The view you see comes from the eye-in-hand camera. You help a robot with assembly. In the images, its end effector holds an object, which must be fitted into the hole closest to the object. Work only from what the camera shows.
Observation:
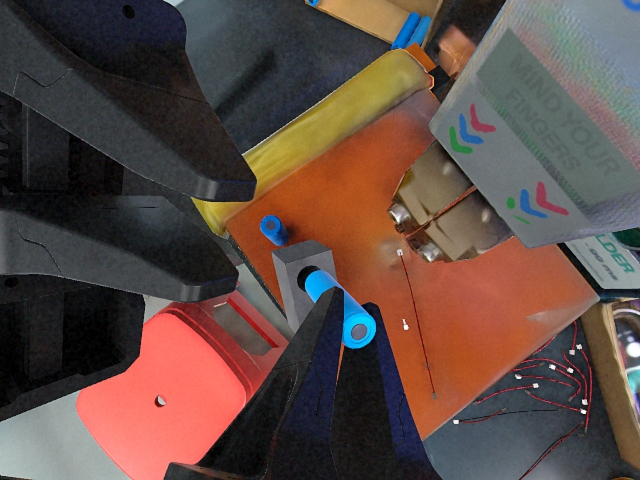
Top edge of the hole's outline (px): (310, 265)
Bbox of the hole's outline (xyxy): [297, 265, 323, 292]
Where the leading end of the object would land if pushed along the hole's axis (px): (303, 271)
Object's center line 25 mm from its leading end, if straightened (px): (338, 300)
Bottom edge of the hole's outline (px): (310, 292)
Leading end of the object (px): (318, 283)
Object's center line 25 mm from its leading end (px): (335, 303)
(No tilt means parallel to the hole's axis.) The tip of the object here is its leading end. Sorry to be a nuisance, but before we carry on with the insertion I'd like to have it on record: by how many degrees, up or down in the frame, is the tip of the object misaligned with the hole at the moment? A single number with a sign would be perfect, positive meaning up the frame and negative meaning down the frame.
+3°
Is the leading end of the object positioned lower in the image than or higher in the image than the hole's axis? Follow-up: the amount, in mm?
5 mm higher
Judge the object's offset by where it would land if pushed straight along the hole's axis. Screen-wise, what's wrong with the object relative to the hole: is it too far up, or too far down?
It's too far up on the screen.
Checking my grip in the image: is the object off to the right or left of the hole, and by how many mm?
Left, 4 mm
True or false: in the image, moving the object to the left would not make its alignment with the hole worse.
False
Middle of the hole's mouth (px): (310, 279)
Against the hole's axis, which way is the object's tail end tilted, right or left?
Left
